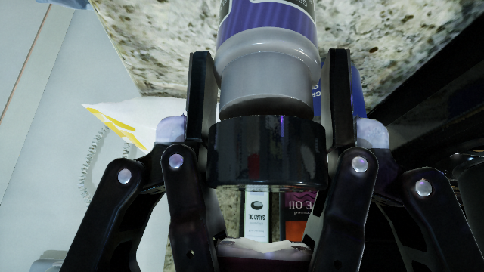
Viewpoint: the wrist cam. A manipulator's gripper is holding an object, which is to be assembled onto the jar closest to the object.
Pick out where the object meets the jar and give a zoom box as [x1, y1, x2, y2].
[170, 70, 370, 270]
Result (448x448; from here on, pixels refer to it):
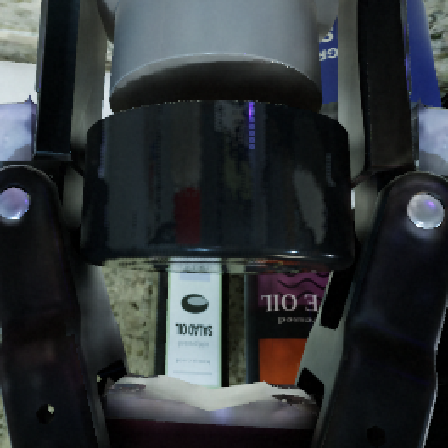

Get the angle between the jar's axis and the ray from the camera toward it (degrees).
64°

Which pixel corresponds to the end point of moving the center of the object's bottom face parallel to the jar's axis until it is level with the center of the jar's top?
(214, 104)

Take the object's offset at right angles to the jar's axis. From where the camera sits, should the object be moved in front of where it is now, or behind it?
behind

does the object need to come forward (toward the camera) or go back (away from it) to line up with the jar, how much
back, 2 mm

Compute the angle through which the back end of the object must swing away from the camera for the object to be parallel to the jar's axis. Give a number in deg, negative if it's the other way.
-8

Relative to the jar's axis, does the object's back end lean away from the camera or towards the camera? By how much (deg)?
away, 8°

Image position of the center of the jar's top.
(213, 109)

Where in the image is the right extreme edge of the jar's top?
(322, 109)

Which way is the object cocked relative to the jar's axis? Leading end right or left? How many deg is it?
0°

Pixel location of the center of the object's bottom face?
(214, 142)

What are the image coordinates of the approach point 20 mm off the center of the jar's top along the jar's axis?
(213, 215)

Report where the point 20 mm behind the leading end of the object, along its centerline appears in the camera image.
(214, 257)
